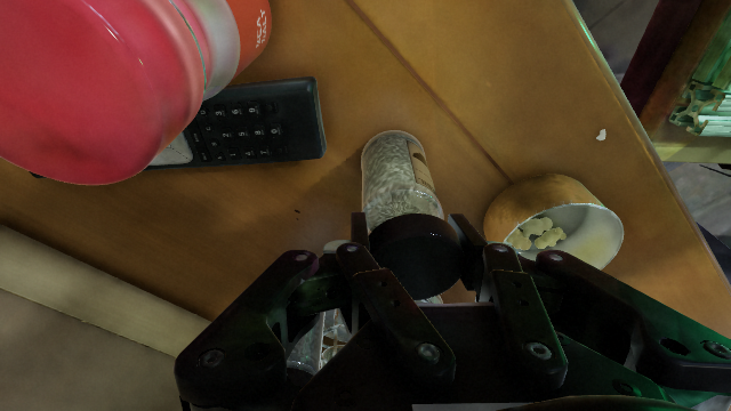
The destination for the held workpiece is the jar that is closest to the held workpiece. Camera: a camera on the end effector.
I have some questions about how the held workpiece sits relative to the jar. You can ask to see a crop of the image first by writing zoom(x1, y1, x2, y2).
zoom(320, 130, 510, 320)
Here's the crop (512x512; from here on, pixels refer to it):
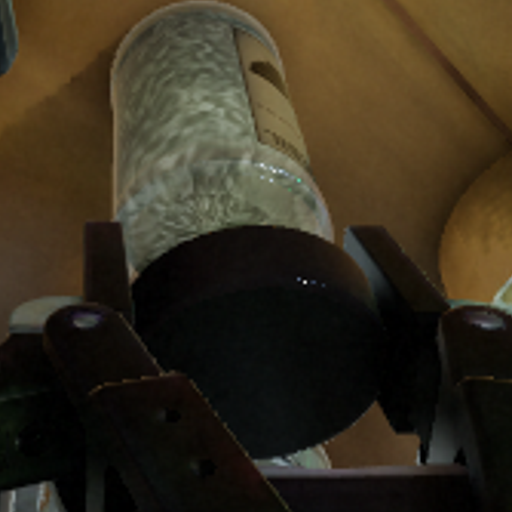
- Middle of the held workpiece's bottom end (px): (244, 323)
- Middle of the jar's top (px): (221, 257)
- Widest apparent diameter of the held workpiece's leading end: 257 px
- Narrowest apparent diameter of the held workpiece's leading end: 181 px
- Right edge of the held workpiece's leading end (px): (373, 303)
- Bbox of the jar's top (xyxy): [110, 163, 333, 337]
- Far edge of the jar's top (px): (234, 336)
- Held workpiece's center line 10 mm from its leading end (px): (253, 366)
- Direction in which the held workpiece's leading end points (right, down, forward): [-0.03, -0.61, 0.79]
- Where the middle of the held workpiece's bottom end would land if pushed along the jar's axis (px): (232, 245)

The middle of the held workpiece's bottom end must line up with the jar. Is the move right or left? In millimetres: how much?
2 mm left

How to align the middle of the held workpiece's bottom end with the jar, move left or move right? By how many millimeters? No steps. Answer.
2 mm left

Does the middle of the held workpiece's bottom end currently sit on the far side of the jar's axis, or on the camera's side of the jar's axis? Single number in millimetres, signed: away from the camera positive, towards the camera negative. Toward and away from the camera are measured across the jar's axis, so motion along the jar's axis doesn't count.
-3

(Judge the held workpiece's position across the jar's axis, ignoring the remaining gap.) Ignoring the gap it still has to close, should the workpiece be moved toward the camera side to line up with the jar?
No
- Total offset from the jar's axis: 3 mm
